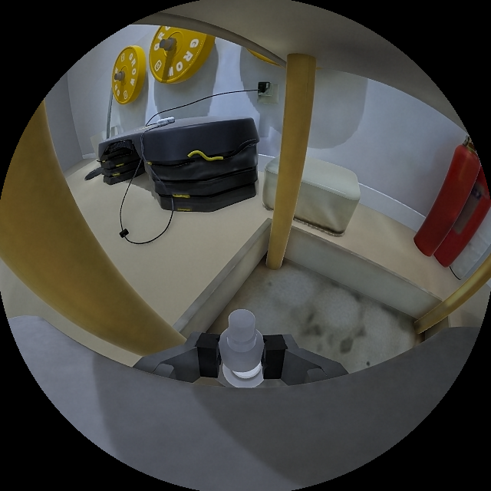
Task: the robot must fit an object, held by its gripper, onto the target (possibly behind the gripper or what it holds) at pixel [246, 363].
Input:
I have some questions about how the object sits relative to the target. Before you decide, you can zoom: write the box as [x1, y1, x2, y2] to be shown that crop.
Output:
[190, 300, 290, 400]
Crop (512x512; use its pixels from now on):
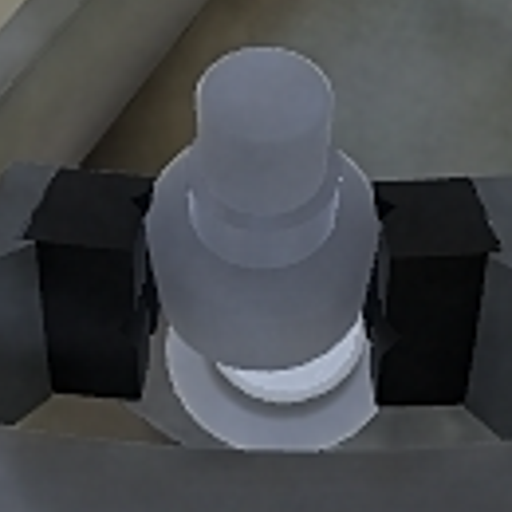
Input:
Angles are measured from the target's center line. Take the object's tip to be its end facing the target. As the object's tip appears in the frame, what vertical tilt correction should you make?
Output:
Tip tilted up
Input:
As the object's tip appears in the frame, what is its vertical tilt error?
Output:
Tip tilted down
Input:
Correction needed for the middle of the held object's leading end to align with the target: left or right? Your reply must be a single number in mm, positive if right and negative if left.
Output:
+3
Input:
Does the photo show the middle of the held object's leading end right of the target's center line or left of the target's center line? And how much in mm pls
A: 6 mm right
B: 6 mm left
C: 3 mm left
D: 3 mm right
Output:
C
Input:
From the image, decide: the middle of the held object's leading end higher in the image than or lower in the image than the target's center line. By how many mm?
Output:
5 mm higher
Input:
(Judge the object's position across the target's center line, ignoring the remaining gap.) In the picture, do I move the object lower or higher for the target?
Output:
Move it lower in the picture.
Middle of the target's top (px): [286, 325]
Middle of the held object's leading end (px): [262, 280]
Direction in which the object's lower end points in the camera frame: [-0.02, 0.89, 0.46]
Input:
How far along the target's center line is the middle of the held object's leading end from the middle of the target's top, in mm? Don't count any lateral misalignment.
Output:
Can't tell exactly from nearly end-on: roughly 0 to 8 mm. A side view would settle it.
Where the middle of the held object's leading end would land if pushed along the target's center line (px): [262, 284]
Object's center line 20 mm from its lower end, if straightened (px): [259, 251]
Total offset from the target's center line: 5 mm
